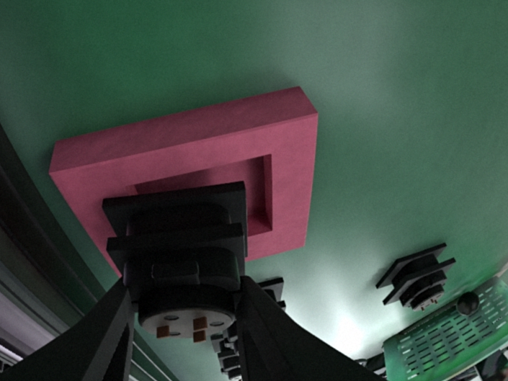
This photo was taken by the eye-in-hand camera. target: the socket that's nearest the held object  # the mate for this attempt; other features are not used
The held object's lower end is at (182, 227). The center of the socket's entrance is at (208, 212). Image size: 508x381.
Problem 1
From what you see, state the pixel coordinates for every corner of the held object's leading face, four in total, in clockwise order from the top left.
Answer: (102, 197), (244, 179), (246, 249), (135, 262)
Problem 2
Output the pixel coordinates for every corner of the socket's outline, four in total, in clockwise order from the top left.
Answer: (124, 186), (271, 153), (272, 230), (158, 256)
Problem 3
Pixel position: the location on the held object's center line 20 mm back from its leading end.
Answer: (184, 279)
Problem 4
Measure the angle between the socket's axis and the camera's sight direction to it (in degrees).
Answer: 53
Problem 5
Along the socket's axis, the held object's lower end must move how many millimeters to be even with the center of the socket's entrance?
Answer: 2.7 mm
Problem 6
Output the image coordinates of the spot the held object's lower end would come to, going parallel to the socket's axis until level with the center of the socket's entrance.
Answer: (181, 221)
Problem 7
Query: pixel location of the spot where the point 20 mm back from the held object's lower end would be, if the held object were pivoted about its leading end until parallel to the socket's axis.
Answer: (189, 278)
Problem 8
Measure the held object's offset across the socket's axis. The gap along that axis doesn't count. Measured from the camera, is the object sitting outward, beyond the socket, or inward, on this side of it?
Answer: Outward
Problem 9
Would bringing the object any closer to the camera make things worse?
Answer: No
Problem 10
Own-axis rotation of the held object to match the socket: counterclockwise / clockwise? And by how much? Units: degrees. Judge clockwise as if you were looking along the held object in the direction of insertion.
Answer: 2° counterclockwise
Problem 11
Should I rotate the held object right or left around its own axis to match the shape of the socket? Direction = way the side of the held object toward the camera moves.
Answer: Left
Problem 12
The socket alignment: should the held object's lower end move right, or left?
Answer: Right
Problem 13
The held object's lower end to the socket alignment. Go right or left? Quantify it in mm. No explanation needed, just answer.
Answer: 9.7 mm right
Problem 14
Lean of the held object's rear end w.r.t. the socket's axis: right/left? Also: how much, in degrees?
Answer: 4° left
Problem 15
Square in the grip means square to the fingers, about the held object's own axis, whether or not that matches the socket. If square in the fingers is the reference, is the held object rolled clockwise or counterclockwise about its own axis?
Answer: Counterclockwise
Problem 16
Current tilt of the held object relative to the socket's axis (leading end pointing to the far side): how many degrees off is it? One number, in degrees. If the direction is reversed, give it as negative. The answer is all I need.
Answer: 0
